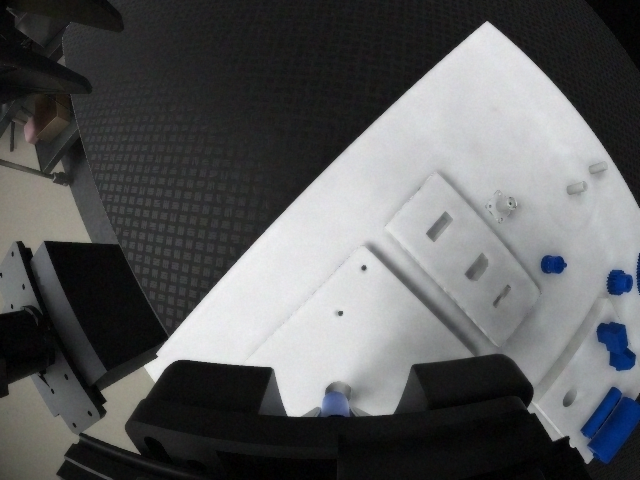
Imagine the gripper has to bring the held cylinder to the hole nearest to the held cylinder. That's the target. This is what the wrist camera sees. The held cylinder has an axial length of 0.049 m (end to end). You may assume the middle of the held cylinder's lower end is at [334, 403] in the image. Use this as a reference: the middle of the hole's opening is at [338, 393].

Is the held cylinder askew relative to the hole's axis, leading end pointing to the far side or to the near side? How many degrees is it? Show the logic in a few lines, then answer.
If it were straight, the held cylinder would be seen about 29° from end-on
It's seen about 16° from end-on
Its tail end leans 29 - 16 = 13° to the near side, so its leading end points to the far side
Answer: 13° to the far side
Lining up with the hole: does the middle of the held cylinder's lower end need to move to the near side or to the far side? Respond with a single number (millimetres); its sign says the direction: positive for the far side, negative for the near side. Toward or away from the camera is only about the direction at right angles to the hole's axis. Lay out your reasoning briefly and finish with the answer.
Leading end at [334, 403], hole at [338, 393]
Gap along the axis ≈ 4.6 mm
Pushed straight in, it lands at [334, 399]
Its miss has a component of 6.2 px to the far side
Scale that way ≈ 1.35 px/mm
Offset = 6.2 / 1.35 = 4.6 mm
Answer: -4.6
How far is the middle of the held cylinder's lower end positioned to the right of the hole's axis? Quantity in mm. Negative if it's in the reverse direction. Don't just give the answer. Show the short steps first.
Leading end at [334, 403], hole at [338, 393]
Gap along the axis ≈ 4.6 mm
Pushed straight in, it lands at [334, 399]
Its miss has a component of 4.0 px left
Scale that way ≈ 1.59 px/mm
Offset = 4.0 / 1.59 = 2.5 mm
Answer: -2.5
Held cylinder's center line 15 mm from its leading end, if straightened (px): [335, 415]
